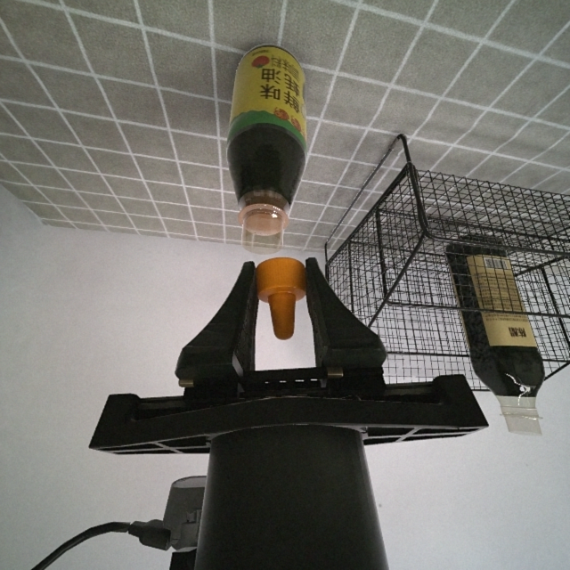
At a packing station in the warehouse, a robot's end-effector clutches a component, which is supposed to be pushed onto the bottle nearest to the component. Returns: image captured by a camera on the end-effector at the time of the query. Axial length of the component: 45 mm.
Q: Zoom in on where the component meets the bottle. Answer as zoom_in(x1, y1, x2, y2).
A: zoom_in(160, 190, 350, 380)
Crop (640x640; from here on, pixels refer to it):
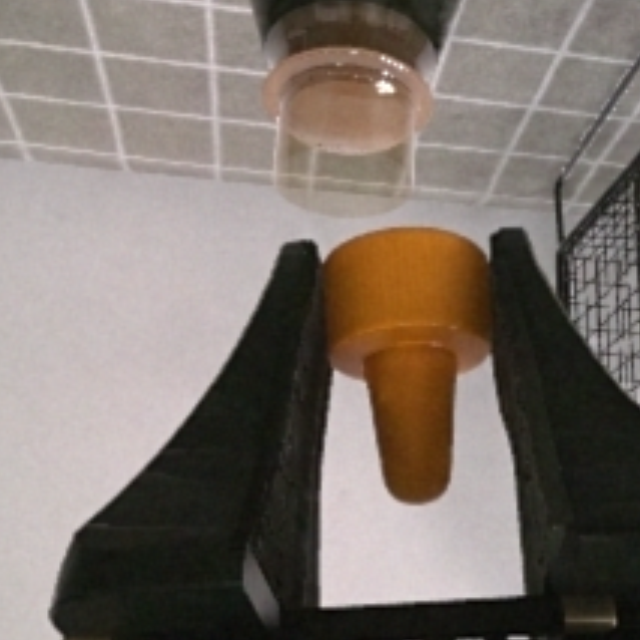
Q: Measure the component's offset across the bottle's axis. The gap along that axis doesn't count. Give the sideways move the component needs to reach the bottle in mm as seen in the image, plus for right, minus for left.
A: -11.7 mm
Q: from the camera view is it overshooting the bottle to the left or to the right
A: to the right
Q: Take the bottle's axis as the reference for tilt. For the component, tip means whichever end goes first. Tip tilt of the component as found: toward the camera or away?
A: As found, the tip is tilted 4° away from the camera.
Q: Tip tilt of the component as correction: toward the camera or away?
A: As correction, the tip should be tilted 4° toward the camera.
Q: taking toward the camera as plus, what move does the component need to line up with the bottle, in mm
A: +11.5 mm
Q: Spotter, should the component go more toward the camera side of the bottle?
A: Yes
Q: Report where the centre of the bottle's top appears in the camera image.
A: x=347, y=117
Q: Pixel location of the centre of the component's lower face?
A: x=404, y=268
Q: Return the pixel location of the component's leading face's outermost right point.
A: x=487, y=266
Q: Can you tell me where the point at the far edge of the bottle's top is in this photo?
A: x=348, y=155
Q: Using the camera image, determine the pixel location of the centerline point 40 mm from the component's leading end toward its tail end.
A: x=417, y=477
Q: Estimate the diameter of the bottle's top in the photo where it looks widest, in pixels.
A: 142 px
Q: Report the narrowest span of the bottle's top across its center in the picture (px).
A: 81 px
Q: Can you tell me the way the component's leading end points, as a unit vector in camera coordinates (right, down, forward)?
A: [-0.06, -0.91, 0.41]
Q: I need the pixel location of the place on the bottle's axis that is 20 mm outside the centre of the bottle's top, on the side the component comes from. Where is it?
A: x=342, y=213
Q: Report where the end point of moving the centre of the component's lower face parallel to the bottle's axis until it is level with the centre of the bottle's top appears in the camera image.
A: x=407, y=153
